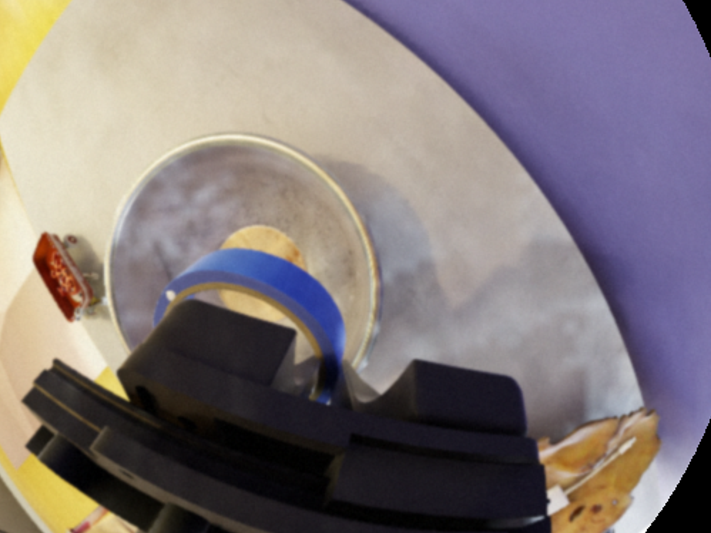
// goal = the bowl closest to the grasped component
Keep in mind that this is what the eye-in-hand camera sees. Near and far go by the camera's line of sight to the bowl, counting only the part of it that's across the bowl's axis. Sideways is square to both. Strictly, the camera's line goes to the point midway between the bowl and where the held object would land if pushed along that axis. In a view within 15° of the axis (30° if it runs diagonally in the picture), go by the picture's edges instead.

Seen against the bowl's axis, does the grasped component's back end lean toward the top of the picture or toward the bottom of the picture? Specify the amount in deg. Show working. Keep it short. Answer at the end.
Leading end at (253, 332)
10 mm back along its center line: (247, 343)
If it were straight, that would be at (246, 338)
The difference has a component of 4.9 px toward the bottom of the picture
At about 1.99 px/mm, that's 4.9 / 1.99 = 2.5 mm
Its back end leans asin(2.5 / 10) = 14° that way, so its leading end points toward the top of the picture
So: 14° down
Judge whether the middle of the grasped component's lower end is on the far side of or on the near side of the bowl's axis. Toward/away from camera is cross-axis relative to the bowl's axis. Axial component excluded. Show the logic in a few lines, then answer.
Leading end at (253, 332), bowl at (217, 293)
Gap along the axis ≈ 23.6 mm
Pushed straight in, it lands at (268, 320)
Its miss has a component of 30.2 px to the near side
Scale that way ≈ 1.48 px/mm
Offset = 30.2 / 1.48 = 20.4 mm
So: Near side
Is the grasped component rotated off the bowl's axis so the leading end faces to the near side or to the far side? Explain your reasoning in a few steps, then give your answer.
Leading end at (253, 332)
10 mm back along its center line: (247, 343)
If it were straight, that would be at (246, 338)
The difference has a component of 2.9 px to the far side
At about 1.75 px/mm, that's 2.9 / 1.75 = 1.7 mm
Its back end leans asin(1.7 / 10) = 10° that way, so its leading end points to the near side
So: Near side
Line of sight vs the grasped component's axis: 42°
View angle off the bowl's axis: 30°
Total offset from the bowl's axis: 36.0 mm
